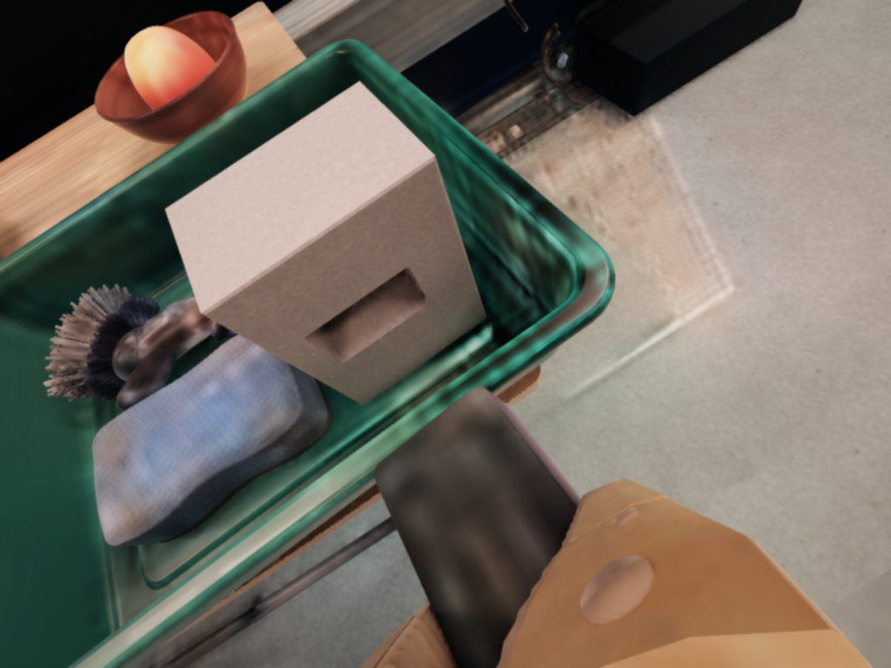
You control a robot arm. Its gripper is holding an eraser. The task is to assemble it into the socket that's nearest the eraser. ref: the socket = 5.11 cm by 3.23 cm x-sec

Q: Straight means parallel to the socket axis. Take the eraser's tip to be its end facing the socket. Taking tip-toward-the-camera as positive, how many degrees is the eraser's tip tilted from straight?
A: -7.2 degrees
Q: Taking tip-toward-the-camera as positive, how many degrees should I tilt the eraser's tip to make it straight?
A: 7.2 degrees
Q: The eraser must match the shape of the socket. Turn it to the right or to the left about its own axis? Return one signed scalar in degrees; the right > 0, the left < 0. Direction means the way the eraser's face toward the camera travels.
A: 9.2
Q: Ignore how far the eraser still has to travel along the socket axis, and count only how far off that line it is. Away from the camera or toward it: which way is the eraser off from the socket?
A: away
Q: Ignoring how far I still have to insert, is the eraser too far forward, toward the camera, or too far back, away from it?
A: It's too far back.
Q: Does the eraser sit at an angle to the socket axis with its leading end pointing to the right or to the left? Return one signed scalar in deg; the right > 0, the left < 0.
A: 1.4
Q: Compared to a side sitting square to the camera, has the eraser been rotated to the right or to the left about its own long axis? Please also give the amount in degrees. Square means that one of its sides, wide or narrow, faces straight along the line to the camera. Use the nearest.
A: Left, 15.9 degrees
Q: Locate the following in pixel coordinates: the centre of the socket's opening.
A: (372, 319)
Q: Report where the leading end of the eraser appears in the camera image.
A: (443, 433)
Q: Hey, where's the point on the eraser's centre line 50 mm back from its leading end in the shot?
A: (522, 567)
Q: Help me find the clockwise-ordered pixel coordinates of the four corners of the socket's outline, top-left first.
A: (303, 338), (408, 266), (429, 303), (341, 364)
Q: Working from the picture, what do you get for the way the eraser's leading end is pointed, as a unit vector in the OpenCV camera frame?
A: [-0.48, -0.67, 0.57]
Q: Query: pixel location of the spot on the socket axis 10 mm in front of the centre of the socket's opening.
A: (382, 335)
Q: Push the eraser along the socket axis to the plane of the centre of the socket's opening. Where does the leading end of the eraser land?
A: (373, 322)
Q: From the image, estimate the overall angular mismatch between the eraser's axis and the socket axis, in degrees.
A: 7.3 degrees
